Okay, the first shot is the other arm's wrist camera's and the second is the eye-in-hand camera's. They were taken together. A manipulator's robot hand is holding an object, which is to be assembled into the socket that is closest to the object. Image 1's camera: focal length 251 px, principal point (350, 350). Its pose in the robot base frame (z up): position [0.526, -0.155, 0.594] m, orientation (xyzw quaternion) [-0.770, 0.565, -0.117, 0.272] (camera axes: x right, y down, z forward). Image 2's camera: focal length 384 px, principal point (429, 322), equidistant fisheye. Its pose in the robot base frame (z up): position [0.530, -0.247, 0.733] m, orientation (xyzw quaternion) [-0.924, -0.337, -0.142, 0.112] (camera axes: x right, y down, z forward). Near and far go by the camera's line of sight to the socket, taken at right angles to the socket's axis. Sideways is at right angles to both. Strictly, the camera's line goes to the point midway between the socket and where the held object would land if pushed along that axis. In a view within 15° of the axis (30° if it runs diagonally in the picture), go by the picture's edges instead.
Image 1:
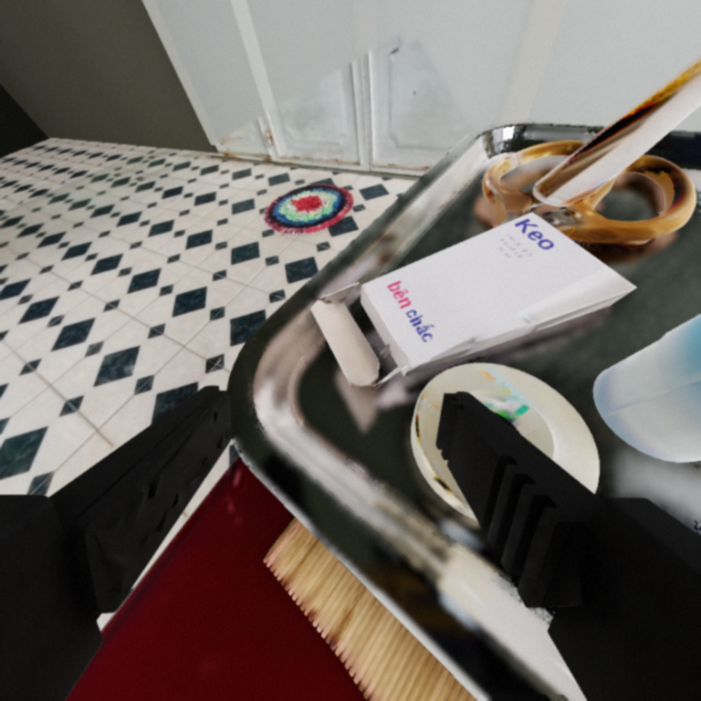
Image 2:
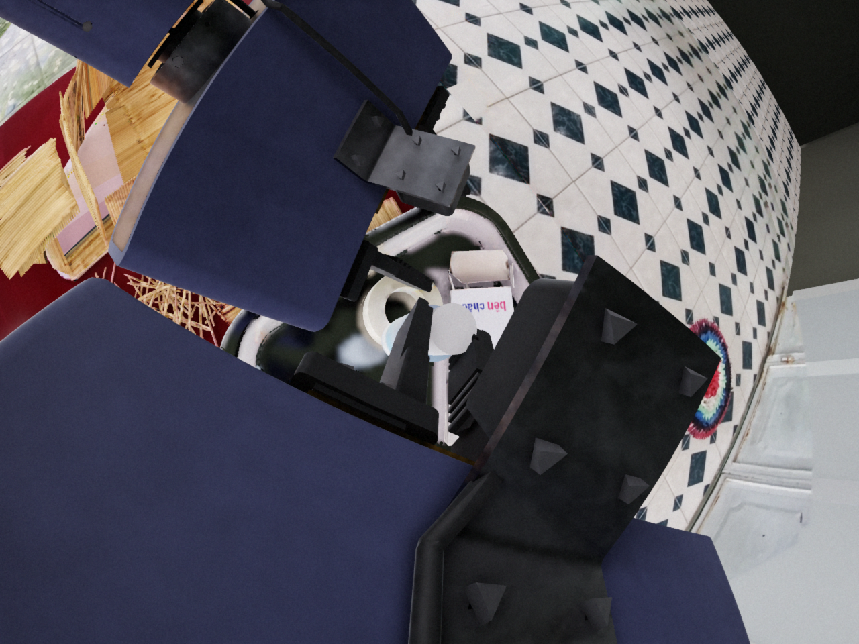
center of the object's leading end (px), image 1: (650, 408)
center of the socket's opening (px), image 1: (499, 430)
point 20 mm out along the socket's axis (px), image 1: (530, 406)
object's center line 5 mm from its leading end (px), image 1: (674, 400)
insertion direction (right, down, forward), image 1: [0.13, 0.55, 0.83]
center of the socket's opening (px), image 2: (406, 308)
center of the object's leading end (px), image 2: (400, 340)
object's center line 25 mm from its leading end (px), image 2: (410, 338)
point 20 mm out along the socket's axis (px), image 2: (416, 303)
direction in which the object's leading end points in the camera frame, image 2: [-0.27, 0.09, 0.96]
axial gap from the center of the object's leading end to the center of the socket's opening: 20.9 mm
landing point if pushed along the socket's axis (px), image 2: (390, 342)
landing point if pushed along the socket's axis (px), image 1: (586, 435)
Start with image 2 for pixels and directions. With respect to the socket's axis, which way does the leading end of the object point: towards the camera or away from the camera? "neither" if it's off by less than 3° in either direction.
away
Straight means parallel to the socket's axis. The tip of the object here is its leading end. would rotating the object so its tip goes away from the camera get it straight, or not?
no
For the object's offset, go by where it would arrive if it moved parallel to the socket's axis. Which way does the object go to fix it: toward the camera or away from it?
Away from the camera, 16.7 mm.
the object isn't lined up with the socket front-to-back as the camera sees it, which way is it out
forward, toward the camera
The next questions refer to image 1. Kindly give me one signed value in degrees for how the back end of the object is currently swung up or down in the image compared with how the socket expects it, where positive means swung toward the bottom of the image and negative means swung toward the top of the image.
+4.1°
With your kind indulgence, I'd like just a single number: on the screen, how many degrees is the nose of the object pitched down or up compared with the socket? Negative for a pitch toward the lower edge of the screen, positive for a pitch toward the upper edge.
+4.1°
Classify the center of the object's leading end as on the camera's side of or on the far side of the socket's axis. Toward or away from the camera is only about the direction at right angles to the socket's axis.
far side
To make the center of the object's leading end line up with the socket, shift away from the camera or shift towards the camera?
towards
